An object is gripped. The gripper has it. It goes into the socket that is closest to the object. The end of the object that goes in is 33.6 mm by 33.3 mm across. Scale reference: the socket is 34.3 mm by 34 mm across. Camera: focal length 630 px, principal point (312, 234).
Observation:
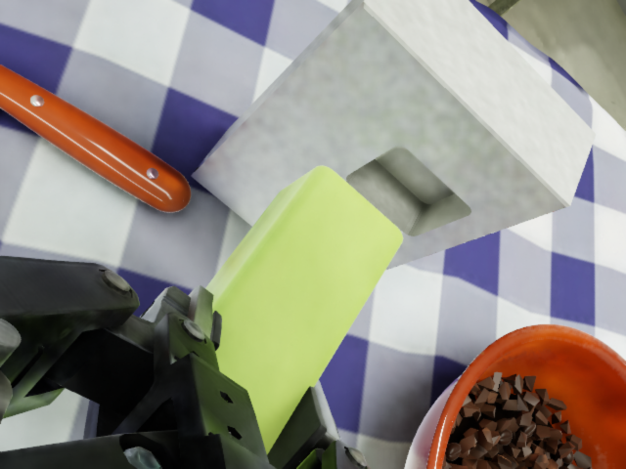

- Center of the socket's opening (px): (406, 194)
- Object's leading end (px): (341, 210)
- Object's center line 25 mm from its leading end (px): (298, 273)
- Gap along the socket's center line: 25.9 mm
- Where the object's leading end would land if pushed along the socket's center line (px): (376, 152)
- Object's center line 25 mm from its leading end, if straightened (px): (303, 273)

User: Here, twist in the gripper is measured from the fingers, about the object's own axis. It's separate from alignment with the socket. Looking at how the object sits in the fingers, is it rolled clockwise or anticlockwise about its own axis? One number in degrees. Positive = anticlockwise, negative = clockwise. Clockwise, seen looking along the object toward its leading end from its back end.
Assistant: 1

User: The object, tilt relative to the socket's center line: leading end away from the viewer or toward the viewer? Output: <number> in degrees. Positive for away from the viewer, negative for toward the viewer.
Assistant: -5

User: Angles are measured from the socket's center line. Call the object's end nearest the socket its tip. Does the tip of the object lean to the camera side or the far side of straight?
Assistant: It leans to the camera side, by 5°.

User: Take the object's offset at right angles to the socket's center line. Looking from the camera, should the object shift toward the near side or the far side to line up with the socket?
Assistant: Far side

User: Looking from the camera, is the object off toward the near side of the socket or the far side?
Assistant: Near side

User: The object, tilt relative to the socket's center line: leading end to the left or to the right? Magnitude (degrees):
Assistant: 3° right

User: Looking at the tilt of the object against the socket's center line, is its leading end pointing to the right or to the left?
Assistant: Right

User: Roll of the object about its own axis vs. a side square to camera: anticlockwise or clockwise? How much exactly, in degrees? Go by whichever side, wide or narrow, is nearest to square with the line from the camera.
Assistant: 14° clockwise
